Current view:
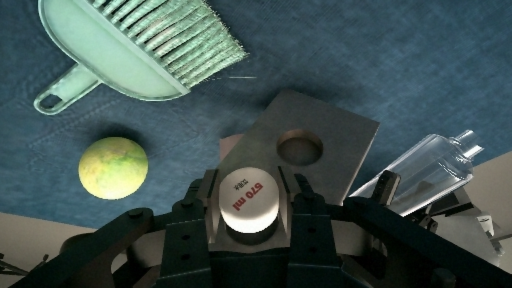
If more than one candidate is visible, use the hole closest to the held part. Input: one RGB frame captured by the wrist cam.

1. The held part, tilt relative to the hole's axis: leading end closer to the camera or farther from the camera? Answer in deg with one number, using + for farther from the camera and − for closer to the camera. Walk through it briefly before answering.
Leading end at [249, 206]
10 mm back along its center line: [248, 198]
If it were straight, that would be at [248, 198]
The difference has a component of 0.0 px closer to the camera
At about 1.66 px/mm, that's 0.0 / 1.66 = 0.0 mm
Its back end leans asin(0.0 / 10) = 0° that way
=> 0

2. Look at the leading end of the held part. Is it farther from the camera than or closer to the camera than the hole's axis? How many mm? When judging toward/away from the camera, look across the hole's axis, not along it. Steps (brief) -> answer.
Leading end at [249, 206], hole at [251, 218]
Gap along the axis ≈ 30.3 mm
Pushed straight in, it lands at [253, 226]
Its miss has a component of 8.7 px closer to the camera
Scale that way ≈ 1.45 px/mm
Offset = 8.7 / 1.45 = 6.0 mm
=> Closer, 6.0 mm

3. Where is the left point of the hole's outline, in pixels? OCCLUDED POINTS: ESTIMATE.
[223, 223]

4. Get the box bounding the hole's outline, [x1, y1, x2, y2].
[223, 193, 278, 245]

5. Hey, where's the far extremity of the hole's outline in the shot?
[247, 193]

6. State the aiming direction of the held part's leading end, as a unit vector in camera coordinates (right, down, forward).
[0.05, 0.61, 0.79]

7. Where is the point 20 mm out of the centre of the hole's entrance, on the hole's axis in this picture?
[249, 204]
